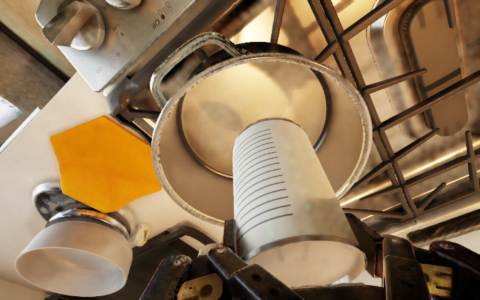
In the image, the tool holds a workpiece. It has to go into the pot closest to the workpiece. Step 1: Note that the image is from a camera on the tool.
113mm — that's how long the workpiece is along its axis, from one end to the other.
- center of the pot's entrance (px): [261, 166]
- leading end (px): [270, 150]
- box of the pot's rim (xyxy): [157, 61, 367, 228]
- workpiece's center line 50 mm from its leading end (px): [279, 190]
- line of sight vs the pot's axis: 41°
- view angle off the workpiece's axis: 40°
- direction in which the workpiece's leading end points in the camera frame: [-0.04, -0.62, 0.78]
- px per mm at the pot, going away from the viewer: 0.7
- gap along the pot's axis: 5 mm
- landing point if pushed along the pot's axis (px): [269, 147]
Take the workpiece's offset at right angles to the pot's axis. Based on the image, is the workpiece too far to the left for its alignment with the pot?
No
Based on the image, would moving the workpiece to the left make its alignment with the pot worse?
No
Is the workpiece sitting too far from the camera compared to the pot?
No
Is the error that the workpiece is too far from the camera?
No
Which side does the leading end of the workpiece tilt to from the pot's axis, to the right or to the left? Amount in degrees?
right, 1°
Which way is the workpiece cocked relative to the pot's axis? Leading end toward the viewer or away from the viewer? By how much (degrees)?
toward, 3°
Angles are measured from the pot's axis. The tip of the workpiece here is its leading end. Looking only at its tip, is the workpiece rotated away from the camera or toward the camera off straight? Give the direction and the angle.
Toward the camera, 3°
